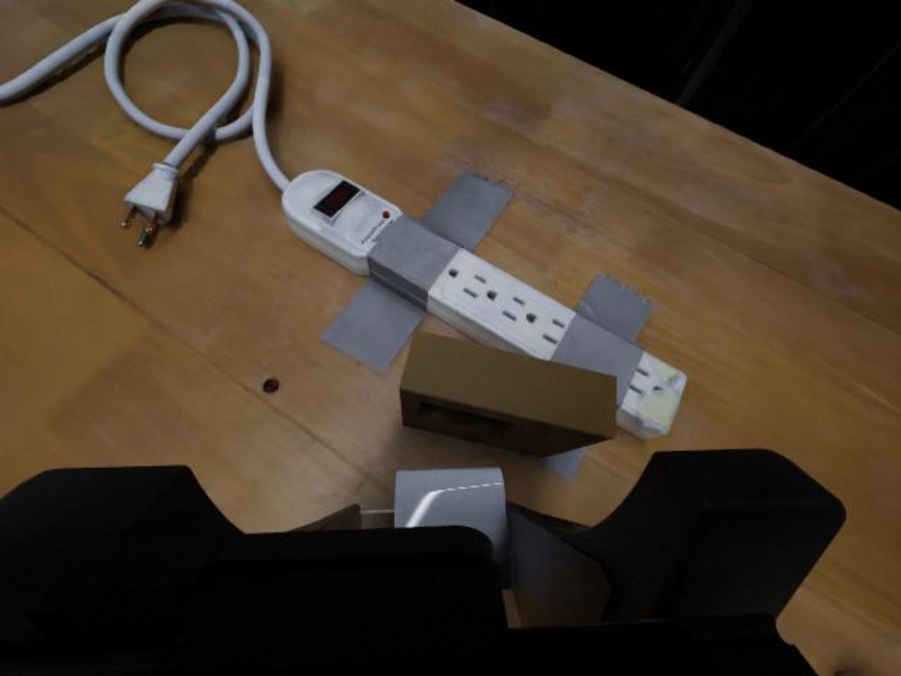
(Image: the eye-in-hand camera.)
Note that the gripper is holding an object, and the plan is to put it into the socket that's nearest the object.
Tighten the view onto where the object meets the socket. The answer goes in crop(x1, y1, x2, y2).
crop(370, 380, 560, 570)
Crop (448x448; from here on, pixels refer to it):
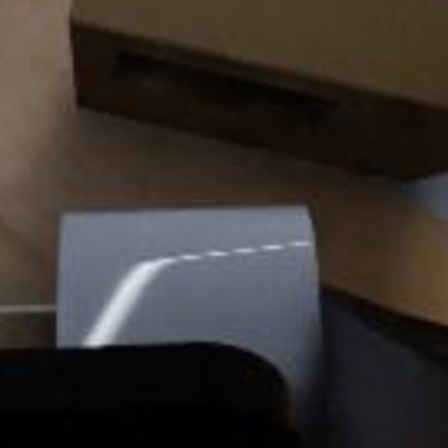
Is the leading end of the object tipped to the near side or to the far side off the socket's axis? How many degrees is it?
Near side, 1°
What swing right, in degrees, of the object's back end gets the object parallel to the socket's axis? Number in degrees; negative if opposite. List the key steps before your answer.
Leading end at [183, 210]
10 mm back along its center line: [185, 272]
If it were straight, that would be at [171, 270]
The difference has a component of 13.8 px right
At about 5.78 px/mm, that's 13.8 / 5.78 = 2.4 mm
Its back end leans asin(2.4 / 10) = 14° that way, so its leading end points left
So: -14
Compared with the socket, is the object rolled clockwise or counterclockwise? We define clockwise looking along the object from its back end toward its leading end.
Counterclockwise
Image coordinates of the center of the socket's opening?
[219, 91]
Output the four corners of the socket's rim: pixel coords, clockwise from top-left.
[116, 50], [343, 102], [308, 126], [113, 81]
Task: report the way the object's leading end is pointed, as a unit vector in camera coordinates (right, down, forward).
[-0.04, -0.92, 0.40]
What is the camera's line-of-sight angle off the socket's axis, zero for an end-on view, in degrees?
78°
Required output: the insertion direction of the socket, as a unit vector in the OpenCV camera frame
[0.20, -0.89, 0.41]
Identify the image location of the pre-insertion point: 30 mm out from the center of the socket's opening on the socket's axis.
[188, 253]
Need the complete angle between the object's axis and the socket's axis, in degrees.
14°
